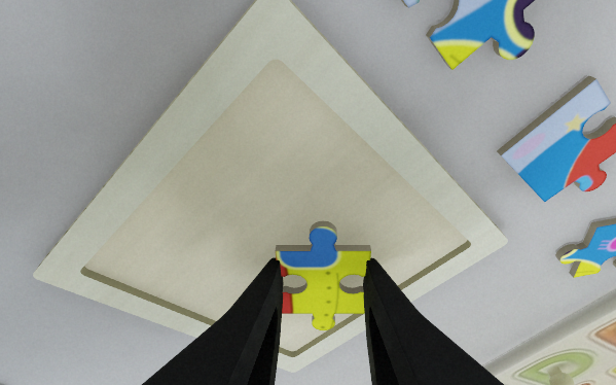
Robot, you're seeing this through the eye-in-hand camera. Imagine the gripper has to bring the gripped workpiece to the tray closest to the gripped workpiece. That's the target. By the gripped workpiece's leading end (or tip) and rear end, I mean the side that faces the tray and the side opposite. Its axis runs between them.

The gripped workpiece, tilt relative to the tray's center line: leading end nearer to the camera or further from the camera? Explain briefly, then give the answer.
Leading end at [323, 278]
10 mm back along its center line: [323, 303]
If it were straight, that would be at [327, 304]
The difference has a component of 1.6 px nearer to the camera
At about 1.97 px/mm, that's 1.6 / 1.97 = 0.8 mm
Its rear end leans asin(0.8 / 10) = 5° that way, so its leading end points further from the camera
Answer: further
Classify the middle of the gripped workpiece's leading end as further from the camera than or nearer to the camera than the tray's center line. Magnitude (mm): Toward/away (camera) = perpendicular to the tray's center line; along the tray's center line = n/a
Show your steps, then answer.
Leading end at [323, 278], tray at [287, 252]
Gap along the axis ≈ 5.0 mm
Pushed straight on, it lands at [321, 266]
Its miss has a component of 18.1 px further from the camera
Scale that way ≈ 2.05 px/mm
Offset = 18.1 / 2.05 = 8.8 mm
Answer: further, 8.8 mm
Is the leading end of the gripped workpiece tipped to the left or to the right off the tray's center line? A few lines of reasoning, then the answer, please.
Leading end at [323, 278]
10 mm back along its center line: [323, 303]
If it were straight, that would be at [327, 304]
The difference has a component of 3.7 px to the left
At about 3.28 px/mm, that's 3.7 / 3.28 = 1.1 mm
Its rear end leans asin(1.1 / 10) = 6° that way, so its leading end points to the right
Answer: right
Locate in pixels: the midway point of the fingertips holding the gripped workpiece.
[323, 272]
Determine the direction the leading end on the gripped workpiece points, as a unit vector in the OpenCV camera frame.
[0.00, -0.53, 0.85]
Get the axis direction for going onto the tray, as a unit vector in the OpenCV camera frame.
[-0.12, -0.59, 0.80]
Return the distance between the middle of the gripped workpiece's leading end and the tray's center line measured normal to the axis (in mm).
14.0 mm
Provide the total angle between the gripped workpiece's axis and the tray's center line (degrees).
8°
